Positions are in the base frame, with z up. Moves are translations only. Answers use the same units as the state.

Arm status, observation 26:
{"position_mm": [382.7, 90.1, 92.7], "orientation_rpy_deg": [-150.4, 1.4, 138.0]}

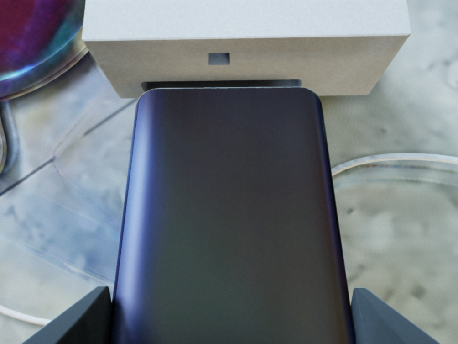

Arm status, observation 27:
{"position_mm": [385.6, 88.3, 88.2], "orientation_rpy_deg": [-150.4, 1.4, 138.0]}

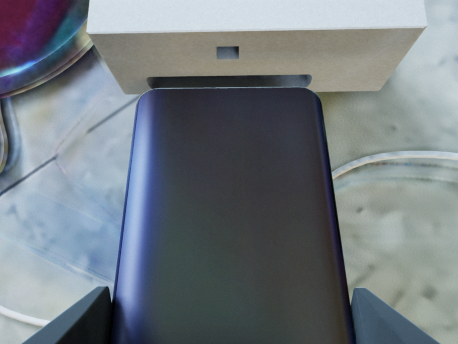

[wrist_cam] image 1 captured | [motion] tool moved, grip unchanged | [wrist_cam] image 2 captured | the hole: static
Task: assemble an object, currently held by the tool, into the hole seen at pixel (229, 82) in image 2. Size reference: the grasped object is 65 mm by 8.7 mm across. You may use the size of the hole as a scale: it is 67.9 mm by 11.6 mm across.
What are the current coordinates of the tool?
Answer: [385.6, 88.3, 88.2]

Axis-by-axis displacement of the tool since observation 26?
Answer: [2.9, -1.8, -4.5]
